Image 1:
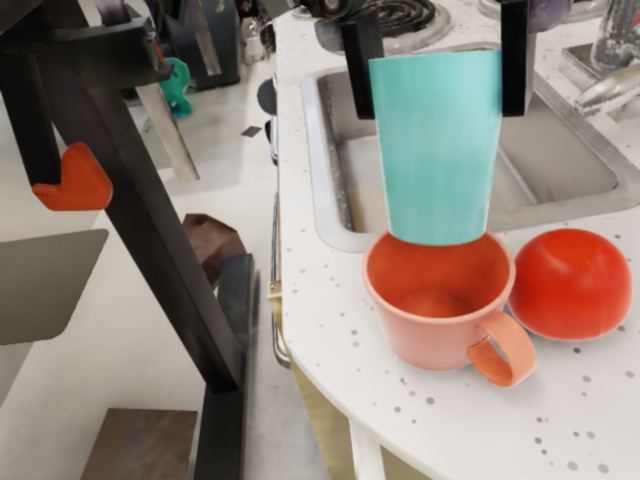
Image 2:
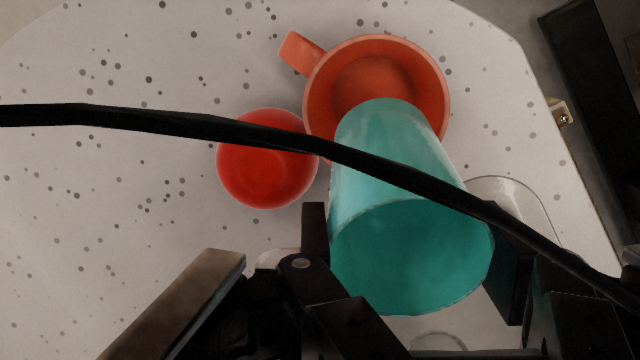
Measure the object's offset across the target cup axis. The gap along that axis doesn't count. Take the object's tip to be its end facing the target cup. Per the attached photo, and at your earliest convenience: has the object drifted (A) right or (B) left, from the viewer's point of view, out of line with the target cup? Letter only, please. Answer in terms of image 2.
A
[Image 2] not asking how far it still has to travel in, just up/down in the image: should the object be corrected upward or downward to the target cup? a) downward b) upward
b
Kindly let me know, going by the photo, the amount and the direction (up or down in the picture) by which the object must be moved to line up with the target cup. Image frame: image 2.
Up, 10 mm
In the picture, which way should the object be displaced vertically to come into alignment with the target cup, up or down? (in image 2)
Up
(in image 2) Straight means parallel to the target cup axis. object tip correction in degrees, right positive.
5.3
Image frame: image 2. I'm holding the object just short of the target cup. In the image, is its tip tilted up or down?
Up
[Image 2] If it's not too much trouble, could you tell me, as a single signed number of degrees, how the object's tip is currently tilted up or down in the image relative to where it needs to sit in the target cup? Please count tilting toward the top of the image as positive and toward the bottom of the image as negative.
+22.4°
